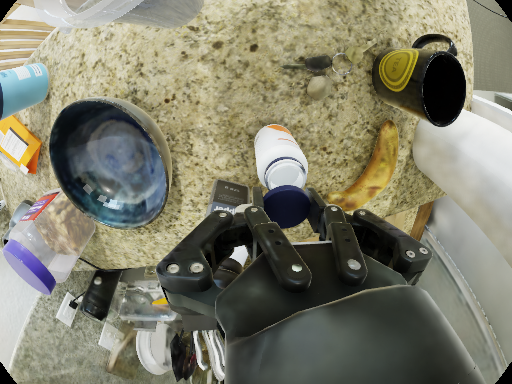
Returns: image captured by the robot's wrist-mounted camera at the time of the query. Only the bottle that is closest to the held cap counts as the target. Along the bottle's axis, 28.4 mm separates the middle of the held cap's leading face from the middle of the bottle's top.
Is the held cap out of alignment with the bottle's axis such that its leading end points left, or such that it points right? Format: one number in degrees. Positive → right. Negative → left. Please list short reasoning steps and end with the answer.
Leading end at (284, 205)
10 mm back along its center line: (286, 214)
If it were straight, that would be at (286, 213)
The difference has a component of 0.2 px left
At about 1.36 px/mm, that's 0.2 / 1.36 = 0.1 mm
Its tail end leans asin(0.1 / 10) = 1° that way, so its leading end points right
So: +1
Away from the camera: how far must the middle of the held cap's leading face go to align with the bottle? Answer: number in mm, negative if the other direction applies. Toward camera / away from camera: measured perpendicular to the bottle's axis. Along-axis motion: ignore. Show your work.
Leading end at (284, 205), bottle at (287, 182)
Gap along the axis ≈ 28.4 mm
Pushed straight on, it lands at (279, 186)
Its miss has a component of 1.8 px farther from the camera
Scale that way ≈ 0.96 px/mm
Offset = 1.8 / 0.96 = 1.9 mm
So: -1.9
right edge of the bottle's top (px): (305, 176)
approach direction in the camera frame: [-0.04, -0.55, 0.83]
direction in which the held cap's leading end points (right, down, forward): [-0.04, -0.57, 0.82]
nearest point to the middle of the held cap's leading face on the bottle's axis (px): (293, 201)
